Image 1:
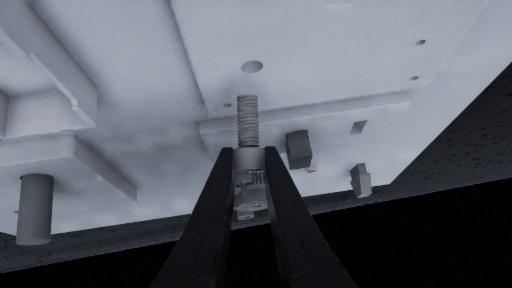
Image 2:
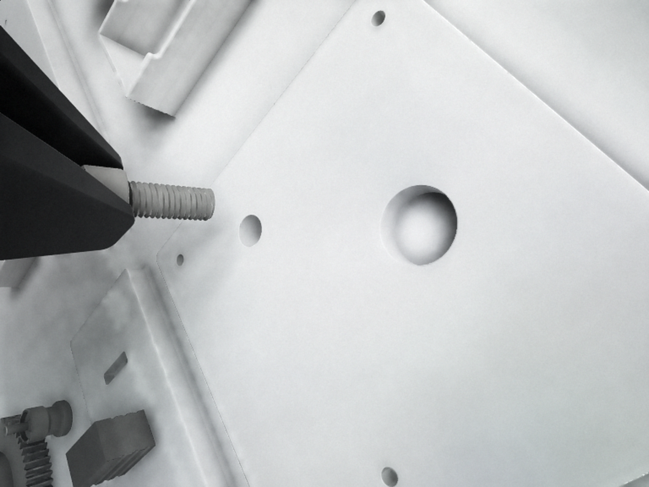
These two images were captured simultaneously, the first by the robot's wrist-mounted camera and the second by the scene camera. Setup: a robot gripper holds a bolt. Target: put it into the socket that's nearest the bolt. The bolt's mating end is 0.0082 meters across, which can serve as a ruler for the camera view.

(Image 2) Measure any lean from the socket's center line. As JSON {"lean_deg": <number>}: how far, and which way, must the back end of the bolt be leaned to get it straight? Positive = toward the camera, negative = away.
{"lean_deg": 15}

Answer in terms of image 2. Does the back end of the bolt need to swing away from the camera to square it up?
No

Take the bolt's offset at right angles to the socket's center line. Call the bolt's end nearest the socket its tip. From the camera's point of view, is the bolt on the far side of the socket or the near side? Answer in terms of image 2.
The far side

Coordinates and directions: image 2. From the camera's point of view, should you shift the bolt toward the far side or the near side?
The near side

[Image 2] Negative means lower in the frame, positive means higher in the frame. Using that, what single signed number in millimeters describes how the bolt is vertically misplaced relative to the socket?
+5 mm

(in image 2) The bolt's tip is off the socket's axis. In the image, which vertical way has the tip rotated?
Up
